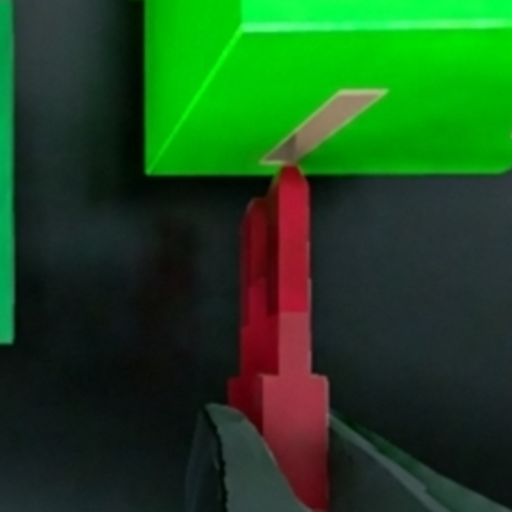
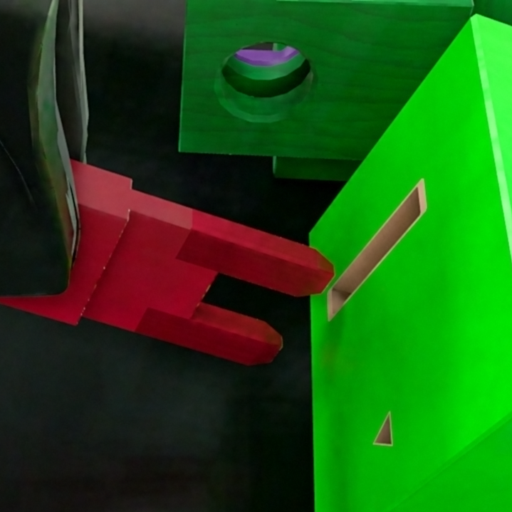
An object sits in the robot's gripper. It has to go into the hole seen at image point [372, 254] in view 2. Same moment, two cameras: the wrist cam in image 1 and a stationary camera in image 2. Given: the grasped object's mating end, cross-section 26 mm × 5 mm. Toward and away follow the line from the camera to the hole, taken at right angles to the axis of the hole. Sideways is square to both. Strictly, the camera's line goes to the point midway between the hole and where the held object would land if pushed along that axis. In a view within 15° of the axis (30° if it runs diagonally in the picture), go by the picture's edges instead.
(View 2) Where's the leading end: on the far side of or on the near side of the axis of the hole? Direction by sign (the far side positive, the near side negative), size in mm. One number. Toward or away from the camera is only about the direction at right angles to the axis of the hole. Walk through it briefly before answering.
View 2: leading end at [301, 316], hole at [372, 254]
View 1: leading end at [270, 185], hole at [314, 132]
Let g be the gap along the axis, d the offset away from view 2's camera, and s the offset downward in view 2
s ≈ 12.9 mm
In view 2 it looks 7.9 mm out along the axis: 0.92 g + 0.4 d - 0.02 s = 7.9
In view 1 it looks -7.4 mm across the axis (right is positive): -0.93 d + 0.38 s = -7.4
Solving: g = 3.1 mm, d = 13.2 mm
Answer: 13.2

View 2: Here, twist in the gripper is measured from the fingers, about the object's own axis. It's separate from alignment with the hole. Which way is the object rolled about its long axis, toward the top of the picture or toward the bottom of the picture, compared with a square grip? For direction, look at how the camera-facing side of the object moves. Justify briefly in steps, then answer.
Across its leading end, its midline runs from [269, 359] to [336, 268]
Square in the fingers, that would run from [269, 353] to [337, 274]
So it's rolled about 6° toward the top of the picture
Answer: Up

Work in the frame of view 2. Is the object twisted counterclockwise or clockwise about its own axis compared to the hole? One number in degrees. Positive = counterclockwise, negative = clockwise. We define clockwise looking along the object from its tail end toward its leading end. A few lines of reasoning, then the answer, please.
Across its leading end, its midline runs from [269, 359] to [336, 268]
Matched to the hole, that would run from [269, 353] to [337, 274]
So it's rolled about 7° counterclockwise
Answer: 7

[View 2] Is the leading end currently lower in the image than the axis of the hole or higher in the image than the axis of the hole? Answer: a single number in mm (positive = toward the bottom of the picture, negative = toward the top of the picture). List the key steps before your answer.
Leading end at [301, 316], hole at [372, 254]
Gap along the axis ≈ 3.1 mm
Pushed straight in, it lands at [318, 320]
Its miss has a component of 79.0 px toward the bottom of the picture
Scale that way ≈ 6.12 px/mm
Offset = 79.0 / 6.12 = 12.9 mm
Answer: 12.9

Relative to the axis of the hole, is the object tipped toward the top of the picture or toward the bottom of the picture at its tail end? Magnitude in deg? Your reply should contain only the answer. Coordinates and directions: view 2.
1° up

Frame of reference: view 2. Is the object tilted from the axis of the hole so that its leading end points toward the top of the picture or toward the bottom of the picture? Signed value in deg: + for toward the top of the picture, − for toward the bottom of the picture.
-1

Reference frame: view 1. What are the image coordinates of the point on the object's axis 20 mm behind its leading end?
[271, 291]

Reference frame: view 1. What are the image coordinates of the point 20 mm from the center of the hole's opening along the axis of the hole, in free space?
[316, 255]

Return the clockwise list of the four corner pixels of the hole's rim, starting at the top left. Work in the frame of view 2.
[417, 185], [420, 214], [332, 315], [331, 288]

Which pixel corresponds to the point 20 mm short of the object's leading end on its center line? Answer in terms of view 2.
[193, 282]

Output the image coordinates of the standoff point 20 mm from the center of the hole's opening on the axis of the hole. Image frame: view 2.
[255, 219]

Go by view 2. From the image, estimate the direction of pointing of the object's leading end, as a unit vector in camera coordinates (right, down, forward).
[0.94, 0.27, 0.18]

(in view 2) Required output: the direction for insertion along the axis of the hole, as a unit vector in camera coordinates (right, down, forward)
[0.95, 0.25, 0.18]

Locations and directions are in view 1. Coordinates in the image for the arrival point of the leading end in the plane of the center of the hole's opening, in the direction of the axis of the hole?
[270, 169]

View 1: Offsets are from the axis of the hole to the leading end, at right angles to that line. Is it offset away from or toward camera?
Away

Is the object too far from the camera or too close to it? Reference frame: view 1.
Too far from the camera, by 17.1 mm.
